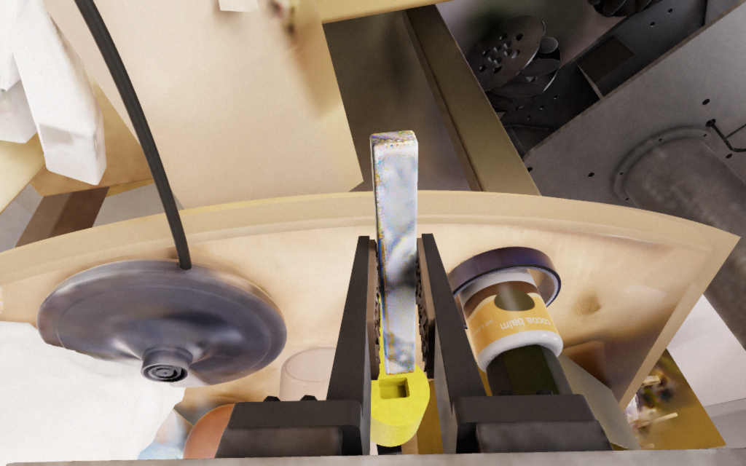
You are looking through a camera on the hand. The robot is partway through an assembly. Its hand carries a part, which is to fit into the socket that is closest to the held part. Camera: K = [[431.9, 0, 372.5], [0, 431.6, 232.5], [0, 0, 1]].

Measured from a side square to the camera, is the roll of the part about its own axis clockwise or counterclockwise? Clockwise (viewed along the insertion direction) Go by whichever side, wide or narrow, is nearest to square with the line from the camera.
Counterclockwise
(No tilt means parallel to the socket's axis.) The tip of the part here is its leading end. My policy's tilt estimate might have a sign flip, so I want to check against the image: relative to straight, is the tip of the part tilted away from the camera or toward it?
The tip is tilted toward the camera.
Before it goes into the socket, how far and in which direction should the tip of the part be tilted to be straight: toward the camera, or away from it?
6° away from the camera
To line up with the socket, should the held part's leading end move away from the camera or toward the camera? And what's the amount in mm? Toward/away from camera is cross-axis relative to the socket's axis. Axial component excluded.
Away, 1.6 mm
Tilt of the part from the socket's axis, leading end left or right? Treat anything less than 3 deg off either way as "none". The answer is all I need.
Right
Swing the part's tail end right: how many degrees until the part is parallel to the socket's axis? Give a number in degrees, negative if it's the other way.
8
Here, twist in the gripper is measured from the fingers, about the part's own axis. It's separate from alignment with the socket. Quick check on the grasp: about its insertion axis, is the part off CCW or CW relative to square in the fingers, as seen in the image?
CCW
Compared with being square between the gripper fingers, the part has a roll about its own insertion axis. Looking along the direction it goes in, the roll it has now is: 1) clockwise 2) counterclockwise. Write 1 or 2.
2
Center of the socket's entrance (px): (394, 388)
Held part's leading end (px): (399, 366)
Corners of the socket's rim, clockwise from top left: (378, 379), (407, 377), (410, 396), (380, 399)
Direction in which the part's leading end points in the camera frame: [0.05, 0.77, 0.63]
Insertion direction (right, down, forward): [-0.06, 0.67, 0.74]
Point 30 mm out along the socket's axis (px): (400, 361)
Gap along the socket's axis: 27.8 mm
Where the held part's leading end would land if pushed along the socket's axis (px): (393, 390)
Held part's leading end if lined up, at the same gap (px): (399, 363)
